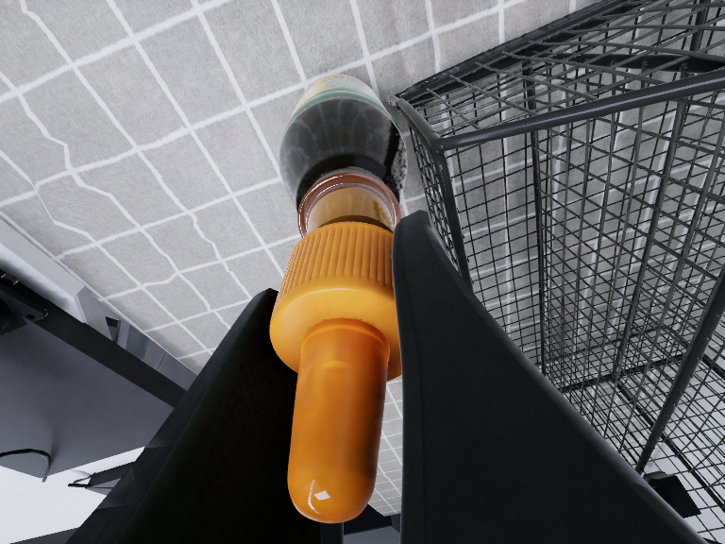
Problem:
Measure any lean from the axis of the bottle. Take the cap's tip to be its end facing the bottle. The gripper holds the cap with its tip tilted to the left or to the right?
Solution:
The tip is tilted to the right.
